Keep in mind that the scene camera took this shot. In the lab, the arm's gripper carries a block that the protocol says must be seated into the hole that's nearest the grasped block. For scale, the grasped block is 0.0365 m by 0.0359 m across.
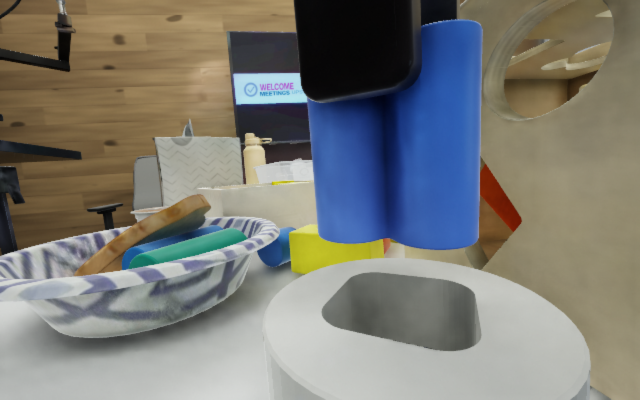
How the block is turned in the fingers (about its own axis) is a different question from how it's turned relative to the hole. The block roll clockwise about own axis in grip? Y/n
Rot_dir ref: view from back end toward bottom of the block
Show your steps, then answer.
Across its bottom, its midline runs from (332, 221) to (474, 226)
Square in the fingers, that would run from (338, 218) to (473, 231)
So it's rolled about 11° anticlockwise
=> No

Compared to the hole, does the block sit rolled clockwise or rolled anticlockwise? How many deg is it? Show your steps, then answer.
Across its bottom, its midline runs from (332, 221) to (474, 226)
Matched to the hole, that would run from (334, 221) to (474, 227)
So it's rolled about 3° anticlockwise
=> 3° anticlockwise

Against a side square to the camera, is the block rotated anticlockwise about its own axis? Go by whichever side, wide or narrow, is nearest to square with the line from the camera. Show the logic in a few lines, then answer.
Across its bottom, its midline runs from (332, 221) to (474, 226)
Square to the camera, that would run from (329, 224) to (471, 223)
So it's rolled about 9° clockwise
=> No

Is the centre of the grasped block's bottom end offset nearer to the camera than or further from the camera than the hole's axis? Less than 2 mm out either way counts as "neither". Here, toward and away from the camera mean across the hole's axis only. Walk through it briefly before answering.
Bottom at (396, 223), hole at (399, 300)
Gap along the axis ≈ 21.1 mm
Pushed straight in, it lands at (399, 299)
Its miss has a component of 0.9 px further from the camera
Scale that way ≈ 1.7 px/mm
Offset = 0.9 / 1.7 = 0.5 mm
=> neither

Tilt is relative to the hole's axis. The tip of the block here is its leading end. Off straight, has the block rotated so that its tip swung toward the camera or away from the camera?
Away from the camera

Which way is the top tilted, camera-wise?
Toward the camera.

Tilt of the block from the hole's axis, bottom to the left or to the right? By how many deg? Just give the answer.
0°

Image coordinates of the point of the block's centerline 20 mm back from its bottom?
(393, 148)

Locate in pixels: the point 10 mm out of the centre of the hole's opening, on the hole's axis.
(398, 264)

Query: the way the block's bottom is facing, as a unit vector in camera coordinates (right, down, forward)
[0.08, 0.98, 0.18]

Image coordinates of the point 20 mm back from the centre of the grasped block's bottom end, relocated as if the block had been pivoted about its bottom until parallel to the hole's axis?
(392, 148)
